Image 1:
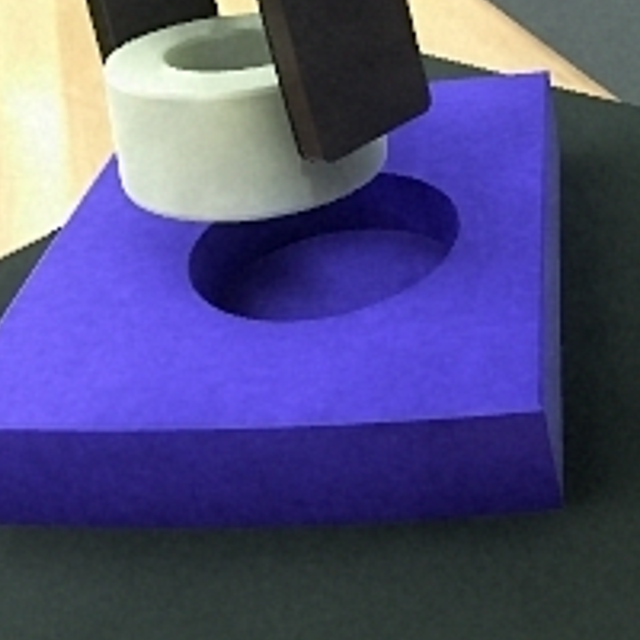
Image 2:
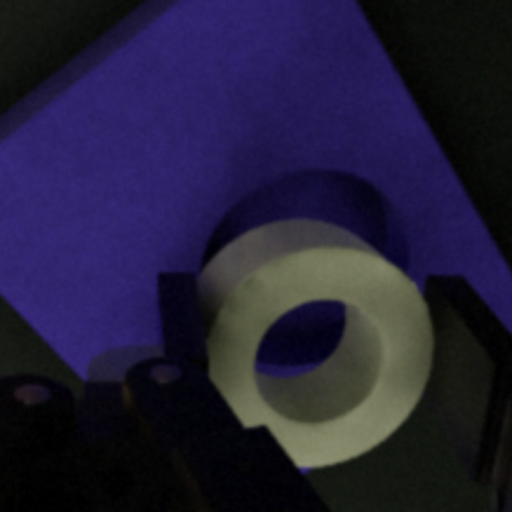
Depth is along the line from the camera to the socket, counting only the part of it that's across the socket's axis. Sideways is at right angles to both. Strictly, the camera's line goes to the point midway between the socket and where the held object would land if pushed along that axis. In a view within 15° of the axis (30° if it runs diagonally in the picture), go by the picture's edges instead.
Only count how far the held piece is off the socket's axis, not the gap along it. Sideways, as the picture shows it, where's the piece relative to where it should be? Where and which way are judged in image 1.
Too far left
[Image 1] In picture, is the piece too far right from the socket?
No
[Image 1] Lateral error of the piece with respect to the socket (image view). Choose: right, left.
Left
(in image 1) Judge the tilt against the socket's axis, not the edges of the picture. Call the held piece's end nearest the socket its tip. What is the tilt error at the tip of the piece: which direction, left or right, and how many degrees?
Left, 5.1°
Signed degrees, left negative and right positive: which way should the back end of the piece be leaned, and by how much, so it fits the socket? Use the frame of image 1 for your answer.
-5.1°
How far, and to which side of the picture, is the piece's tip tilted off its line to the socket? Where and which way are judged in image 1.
5.1° to the left
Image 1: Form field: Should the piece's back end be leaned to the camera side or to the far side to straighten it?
The back end should be leaned 4.4° to the camera side.
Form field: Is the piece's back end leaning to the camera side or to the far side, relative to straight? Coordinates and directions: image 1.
The back end leans 4.4° to the far side.
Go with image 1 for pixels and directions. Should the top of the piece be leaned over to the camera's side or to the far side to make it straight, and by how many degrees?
To the camera's side, 4.4 degrees.
